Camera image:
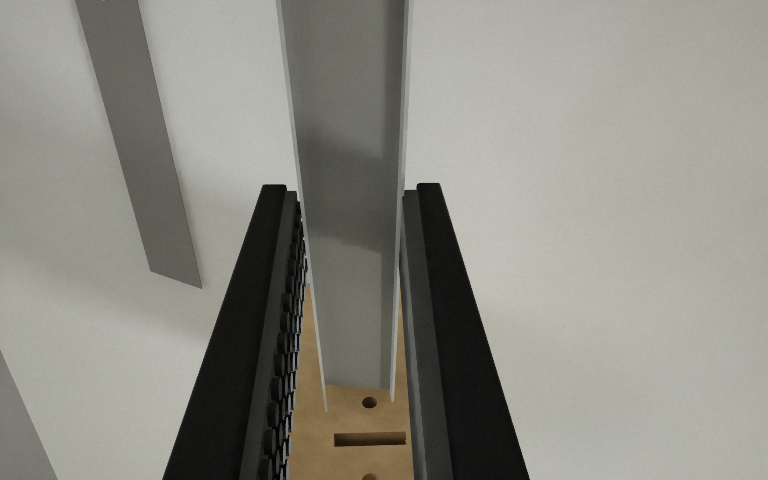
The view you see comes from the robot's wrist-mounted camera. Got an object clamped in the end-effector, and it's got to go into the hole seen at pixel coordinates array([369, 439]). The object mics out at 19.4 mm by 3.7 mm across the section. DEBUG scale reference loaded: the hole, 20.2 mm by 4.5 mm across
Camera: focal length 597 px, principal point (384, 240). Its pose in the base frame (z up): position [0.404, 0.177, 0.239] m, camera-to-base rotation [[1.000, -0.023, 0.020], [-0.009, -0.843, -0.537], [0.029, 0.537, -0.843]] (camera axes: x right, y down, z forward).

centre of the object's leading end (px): (358, 400)
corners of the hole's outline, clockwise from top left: (334, 433), (405, 431), (406, 444), (333, 446)
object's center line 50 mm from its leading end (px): (354, 288)
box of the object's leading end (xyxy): [324, 390, 393, 411]
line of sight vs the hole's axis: 39°
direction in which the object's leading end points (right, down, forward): [-0.01, 0.69, 0.72]

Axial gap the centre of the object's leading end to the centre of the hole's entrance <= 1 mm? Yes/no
no
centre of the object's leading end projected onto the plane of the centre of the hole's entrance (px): (359, 419)

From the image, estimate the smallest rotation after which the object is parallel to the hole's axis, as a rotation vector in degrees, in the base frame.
[-14, 0, 1]

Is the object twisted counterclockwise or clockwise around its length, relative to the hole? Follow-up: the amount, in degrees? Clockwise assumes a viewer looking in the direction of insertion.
counterclockwise, 8°

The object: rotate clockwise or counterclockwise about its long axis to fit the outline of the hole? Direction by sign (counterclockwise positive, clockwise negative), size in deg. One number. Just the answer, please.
-8

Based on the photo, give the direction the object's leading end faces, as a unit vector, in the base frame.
[-0.01, -0.97, -0.24]

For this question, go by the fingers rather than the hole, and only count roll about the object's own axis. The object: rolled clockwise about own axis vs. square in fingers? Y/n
no

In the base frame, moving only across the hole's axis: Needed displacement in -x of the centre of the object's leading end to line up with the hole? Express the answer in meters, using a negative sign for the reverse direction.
-0.0029

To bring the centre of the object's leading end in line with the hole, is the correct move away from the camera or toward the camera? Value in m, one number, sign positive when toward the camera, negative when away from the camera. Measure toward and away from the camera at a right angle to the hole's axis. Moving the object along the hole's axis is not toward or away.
0.0071

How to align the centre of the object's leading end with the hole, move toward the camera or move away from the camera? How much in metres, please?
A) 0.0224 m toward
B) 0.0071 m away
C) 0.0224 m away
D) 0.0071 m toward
D

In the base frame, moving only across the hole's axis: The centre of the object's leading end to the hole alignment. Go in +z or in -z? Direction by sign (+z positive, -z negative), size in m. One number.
0.0070

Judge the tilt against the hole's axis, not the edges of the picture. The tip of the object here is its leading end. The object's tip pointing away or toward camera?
away

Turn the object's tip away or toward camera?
toward
